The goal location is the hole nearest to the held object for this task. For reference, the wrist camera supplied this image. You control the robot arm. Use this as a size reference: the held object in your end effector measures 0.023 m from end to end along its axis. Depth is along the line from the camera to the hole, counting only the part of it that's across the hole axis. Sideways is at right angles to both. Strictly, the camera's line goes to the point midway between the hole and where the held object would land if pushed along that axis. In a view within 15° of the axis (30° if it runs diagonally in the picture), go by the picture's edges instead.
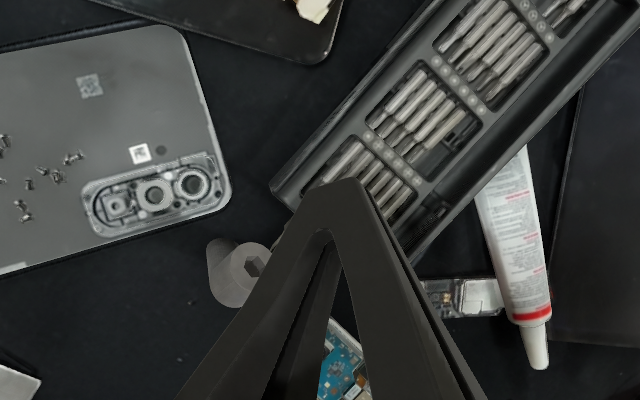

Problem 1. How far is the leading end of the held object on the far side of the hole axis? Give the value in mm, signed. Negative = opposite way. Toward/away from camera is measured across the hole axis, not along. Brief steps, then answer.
Leading end at (271, 251), hole at (254, 266)
Gap along the axis ≈ 18.0 mm
Pushed straight in, it lands at (245, 272)
Its miss has a component of 11.2 px nearer to the camera
Scale that way ≈ 2.83 px/mm
Offset = 11.2 / 2.83 = 4.0 mm
=> -4.0
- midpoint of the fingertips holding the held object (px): (338, 190)
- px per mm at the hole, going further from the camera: 2.8
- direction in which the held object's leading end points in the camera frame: [-0.58, 0.63, 0.52]
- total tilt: 17°
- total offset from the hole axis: 4.0 mm
